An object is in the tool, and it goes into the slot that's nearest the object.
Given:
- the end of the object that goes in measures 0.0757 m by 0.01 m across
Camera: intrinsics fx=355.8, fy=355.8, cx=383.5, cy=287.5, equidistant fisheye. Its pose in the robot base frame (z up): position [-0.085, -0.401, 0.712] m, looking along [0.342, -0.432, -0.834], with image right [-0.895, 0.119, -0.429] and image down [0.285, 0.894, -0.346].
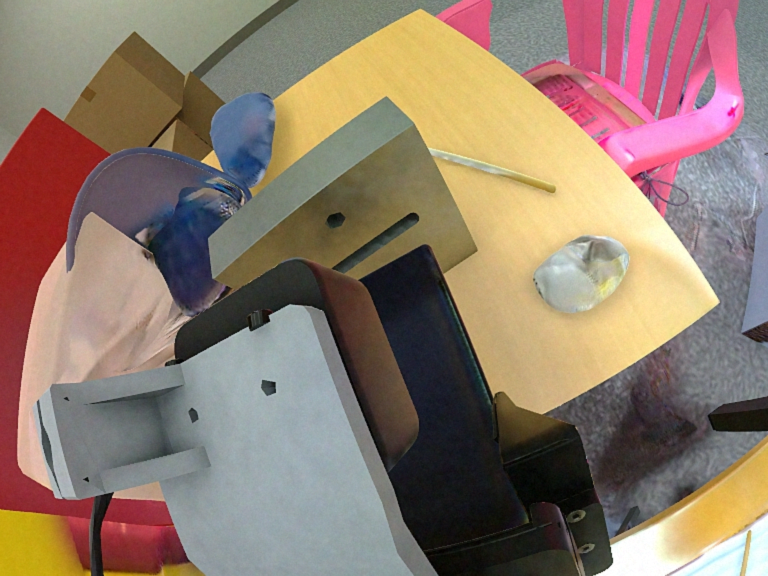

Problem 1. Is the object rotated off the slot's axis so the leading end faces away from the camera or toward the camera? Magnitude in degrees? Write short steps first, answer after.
If it were straight, the object would be seen about 56° from end-on
It's seen about 48° from end-on
Its back end leans 56 - 48 = 8° toward the camera, so its leading end points away from the camera
Final answer: away, 8 degrees
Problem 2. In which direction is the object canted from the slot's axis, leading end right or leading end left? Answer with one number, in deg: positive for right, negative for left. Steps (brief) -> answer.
Leading end at (375, 273)
50 mm back along its center line: (394, 341)
If it were straight, that would be at (410, 341)
The difference has a component of 14.3 px left
At about 1.86 px/mm, that's 14.3 / 1.86 = 7.7 mm
Its back end leans asin(7.7 / 50) = 9° that way, so its leading end points right
Final answer: 9
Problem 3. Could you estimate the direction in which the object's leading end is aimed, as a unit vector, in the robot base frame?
[0.19, -0.96, -0.19]
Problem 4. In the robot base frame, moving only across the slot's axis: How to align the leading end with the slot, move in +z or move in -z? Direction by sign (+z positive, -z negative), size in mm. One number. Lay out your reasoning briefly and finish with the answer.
Move right ≈ 2.0 mm, along [-0.93, -0.30, -0.22]
Move away from the camera ≈ -2.0 mm, along [0.21, 0.07, -0.98]
z: 2.0 × -0.22 + -2.0 × -0.98 = 1.5 mm
Final answer: 1.5
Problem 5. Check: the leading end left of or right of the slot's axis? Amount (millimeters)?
left, 2.0 mm
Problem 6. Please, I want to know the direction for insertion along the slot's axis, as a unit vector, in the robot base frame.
[0.31, -0.95, 0.00]
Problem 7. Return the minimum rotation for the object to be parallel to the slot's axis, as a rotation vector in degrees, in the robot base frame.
[-10, -3, 7]
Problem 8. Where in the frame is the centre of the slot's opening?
(367, 250)
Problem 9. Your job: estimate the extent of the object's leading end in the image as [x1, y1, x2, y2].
[323, 240, 431, 303]
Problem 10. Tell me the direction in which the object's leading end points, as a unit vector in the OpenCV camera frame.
[-0.21, -0.74, 0.64]
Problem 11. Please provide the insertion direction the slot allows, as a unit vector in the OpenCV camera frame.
[-0.39, -0.76, 0.52]
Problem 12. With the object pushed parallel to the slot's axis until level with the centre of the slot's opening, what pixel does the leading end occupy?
(365, 253)
